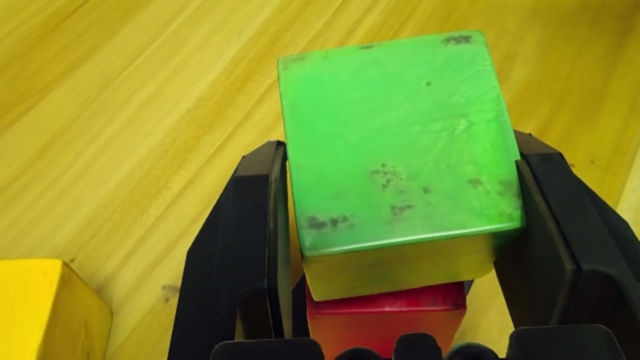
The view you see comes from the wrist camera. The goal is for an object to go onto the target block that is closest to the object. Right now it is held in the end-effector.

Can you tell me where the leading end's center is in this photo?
(385, 208)
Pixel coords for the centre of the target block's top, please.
(380, 238)
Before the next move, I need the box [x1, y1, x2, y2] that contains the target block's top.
[304, 172, 469, 314]
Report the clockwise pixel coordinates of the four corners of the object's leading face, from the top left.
(293, 145), (448, 123), (487, 278), (313, 303)
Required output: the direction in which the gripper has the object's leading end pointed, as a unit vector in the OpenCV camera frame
[0.04, 0.39, 0.92]
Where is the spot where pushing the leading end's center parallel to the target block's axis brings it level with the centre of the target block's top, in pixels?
(382, 237)
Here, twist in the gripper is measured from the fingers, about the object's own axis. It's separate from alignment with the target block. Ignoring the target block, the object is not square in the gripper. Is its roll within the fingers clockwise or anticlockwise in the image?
Anticlockwise
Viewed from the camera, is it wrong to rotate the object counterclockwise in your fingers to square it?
Yes
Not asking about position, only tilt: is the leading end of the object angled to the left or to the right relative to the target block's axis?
Left
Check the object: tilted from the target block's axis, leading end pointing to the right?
No
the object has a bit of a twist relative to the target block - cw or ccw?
ccw
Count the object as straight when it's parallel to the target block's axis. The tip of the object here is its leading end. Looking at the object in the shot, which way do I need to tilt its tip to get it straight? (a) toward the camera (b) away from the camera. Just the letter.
a
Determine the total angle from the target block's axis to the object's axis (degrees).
11 degrees
